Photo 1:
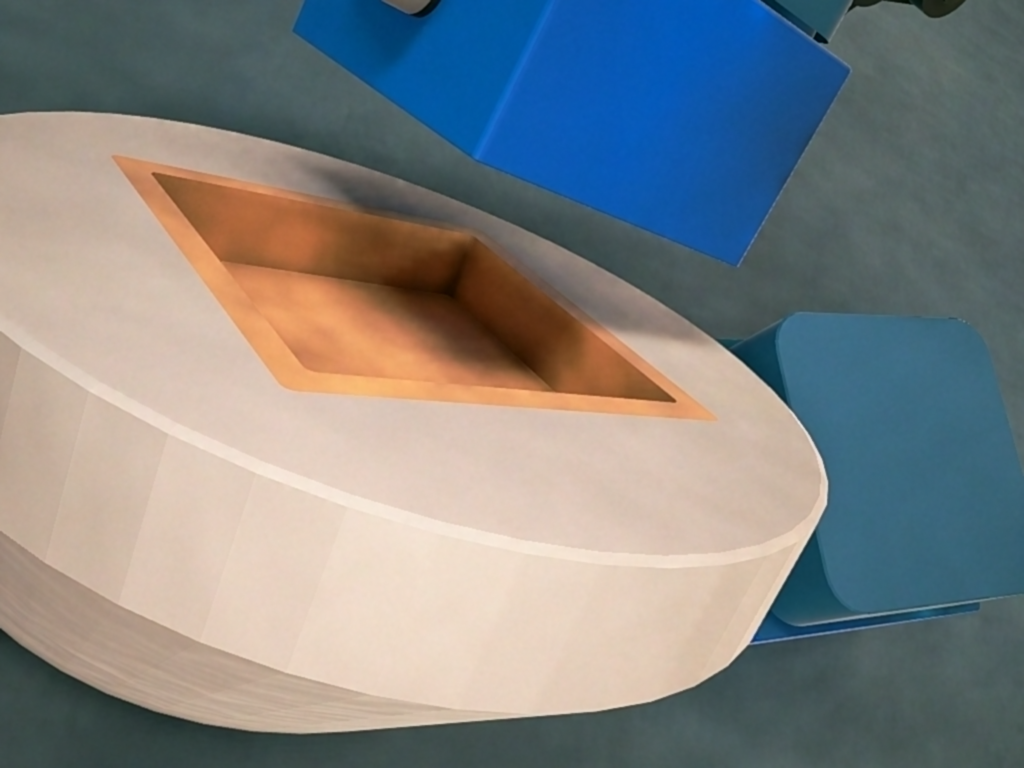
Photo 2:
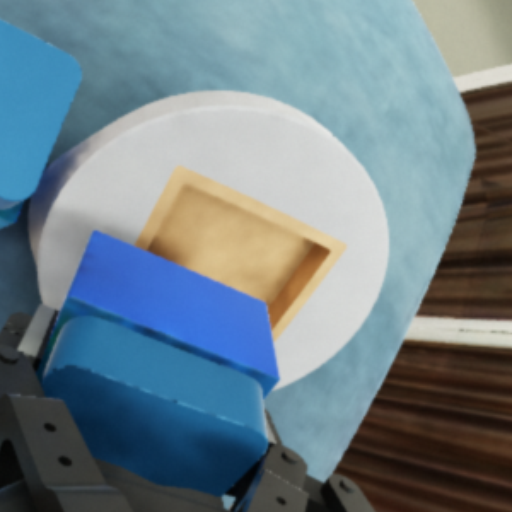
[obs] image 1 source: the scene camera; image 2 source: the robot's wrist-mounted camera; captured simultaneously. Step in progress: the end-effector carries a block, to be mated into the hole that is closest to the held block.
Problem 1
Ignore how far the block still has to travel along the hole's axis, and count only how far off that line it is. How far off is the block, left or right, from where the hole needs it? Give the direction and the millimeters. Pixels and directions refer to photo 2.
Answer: 29.3 mm left
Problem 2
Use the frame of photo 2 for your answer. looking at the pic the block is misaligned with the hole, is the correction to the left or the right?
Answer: to the right
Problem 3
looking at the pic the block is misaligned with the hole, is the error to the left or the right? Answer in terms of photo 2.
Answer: to the left
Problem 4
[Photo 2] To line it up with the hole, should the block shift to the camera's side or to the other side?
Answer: the camera's side
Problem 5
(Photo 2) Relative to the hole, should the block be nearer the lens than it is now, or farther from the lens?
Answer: Nearer
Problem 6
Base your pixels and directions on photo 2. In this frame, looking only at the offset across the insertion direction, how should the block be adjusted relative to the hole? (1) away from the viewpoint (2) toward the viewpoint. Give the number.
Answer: 2
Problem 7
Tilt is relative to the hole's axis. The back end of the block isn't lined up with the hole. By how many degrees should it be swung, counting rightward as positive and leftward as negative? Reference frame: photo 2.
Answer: +5°
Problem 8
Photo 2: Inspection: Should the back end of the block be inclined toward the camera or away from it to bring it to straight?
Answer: The back end should be inclined 4° away from the camera.
